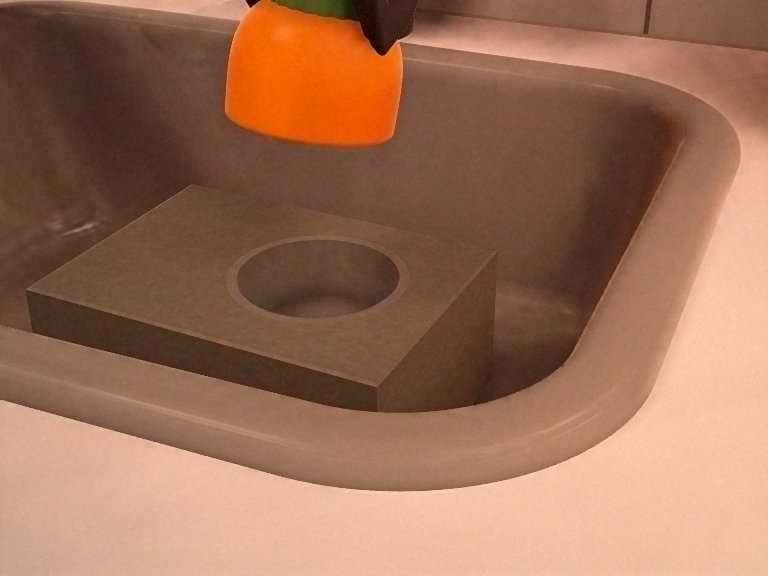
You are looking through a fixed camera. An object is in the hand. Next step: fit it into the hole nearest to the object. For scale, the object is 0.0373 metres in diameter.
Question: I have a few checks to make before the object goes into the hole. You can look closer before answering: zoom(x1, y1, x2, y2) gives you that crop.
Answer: zoom(90, 0, 550, 460)
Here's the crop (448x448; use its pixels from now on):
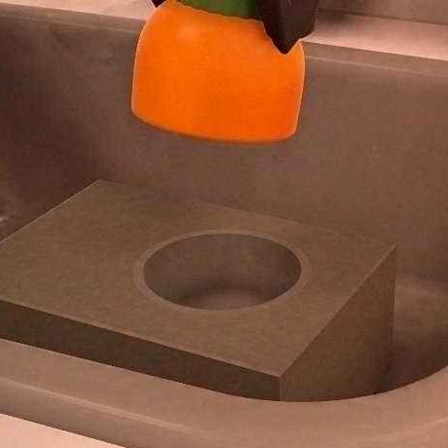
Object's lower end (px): (213, 119)
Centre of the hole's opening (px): (221, 269)
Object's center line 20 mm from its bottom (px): (225, 29)
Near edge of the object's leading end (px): (215, 141)
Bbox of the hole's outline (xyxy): [142, 233, 301, 309]
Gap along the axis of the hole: 37.7 mm
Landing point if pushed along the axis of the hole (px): (218, 268)
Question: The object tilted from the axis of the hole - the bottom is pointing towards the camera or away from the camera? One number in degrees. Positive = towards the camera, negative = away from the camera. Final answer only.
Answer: +6
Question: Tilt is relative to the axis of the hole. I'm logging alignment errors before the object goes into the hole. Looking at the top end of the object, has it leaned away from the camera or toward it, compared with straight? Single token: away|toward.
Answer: away
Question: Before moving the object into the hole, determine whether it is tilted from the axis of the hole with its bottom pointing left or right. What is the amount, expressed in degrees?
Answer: Left, 9°
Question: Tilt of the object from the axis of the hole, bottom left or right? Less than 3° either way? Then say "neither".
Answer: Left
